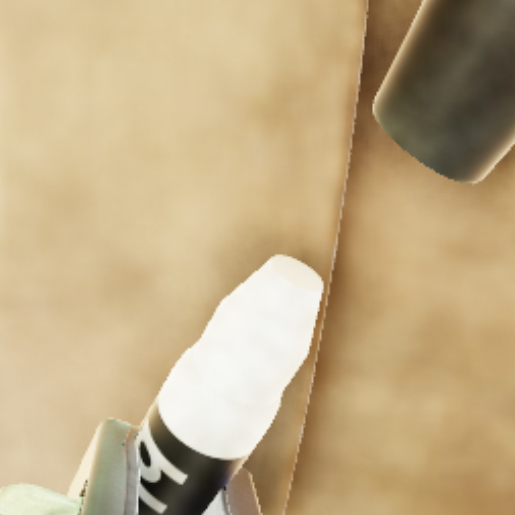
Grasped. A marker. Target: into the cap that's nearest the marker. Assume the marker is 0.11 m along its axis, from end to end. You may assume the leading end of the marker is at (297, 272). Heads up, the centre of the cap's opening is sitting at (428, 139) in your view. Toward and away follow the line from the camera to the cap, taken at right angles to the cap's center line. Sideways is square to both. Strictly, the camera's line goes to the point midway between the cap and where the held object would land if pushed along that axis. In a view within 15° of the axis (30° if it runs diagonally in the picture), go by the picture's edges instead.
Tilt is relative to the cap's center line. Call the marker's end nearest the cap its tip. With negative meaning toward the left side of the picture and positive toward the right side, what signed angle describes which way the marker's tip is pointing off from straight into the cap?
-4°

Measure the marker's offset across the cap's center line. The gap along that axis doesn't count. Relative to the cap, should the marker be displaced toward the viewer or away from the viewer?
Toward the viewer

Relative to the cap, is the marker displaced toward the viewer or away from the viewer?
Away from the viewer

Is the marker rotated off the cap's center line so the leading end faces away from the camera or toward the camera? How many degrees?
10° away
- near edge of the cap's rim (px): (418, 157)
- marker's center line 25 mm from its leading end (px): (218, 401)
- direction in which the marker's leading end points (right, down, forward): [0.40, -0.81, -0.42]
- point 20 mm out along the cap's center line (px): (341, 261)
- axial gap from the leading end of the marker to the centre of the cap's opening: 26.6 mm
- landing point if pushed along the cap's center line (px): (404, 115)
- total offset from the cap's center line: 4.3 mm
